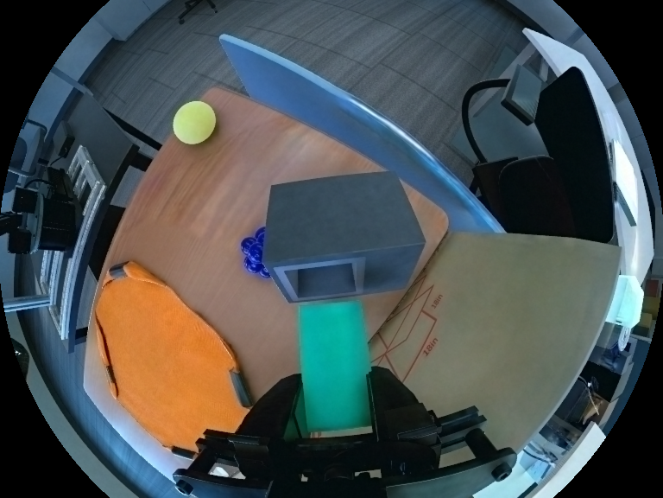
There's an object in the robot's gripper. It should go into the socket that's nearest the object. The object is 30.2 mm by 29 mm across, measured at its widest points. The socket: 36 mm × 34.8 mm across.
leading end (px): [329, 313]
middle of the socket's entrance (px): [323, 282]
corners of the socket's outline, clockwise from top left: [283, 270], [356, 262], [356, 291], [298, 298]
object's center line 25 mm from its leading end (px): [334, 358]
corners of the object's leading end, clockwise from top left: [298, 304], [360, 299], [355, 320], [304, 324]
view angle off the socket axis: 63°
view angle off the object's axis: 68°
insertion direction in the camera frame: [-0.09, -0.82, 0.57]
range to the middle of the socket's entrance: 12.6 cm
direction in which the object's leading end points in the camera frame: [-0.09, -0.79, 0.61]

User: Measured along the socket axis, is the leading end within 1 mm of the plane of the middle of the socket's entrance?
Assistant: no
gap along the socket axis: 16.0 mm
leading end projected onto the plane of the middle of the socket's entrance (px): [327, 287]
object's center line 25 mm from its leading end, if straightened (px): [334, 358]

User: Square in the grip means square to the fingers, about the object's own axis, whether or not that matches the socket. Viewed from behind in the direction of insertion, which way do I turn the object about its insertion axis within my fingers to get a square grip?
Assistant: Anticlockwise

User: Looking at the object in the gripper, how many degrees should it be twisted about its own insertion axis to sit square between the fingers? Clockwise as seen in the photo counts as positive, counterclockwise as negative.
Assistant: -8°

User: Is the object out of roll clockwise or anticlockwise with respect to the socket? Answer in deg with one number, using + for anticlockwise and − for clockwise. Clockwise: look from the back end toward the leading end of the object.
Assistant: -5

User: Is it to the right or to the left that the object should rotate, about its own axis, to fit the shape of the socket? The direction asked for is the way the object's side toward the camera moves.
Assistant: left

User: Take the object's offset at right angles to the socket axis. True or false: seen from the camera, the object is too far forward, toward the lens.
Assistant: False

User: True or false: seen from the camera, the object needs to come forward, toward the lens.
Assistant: True
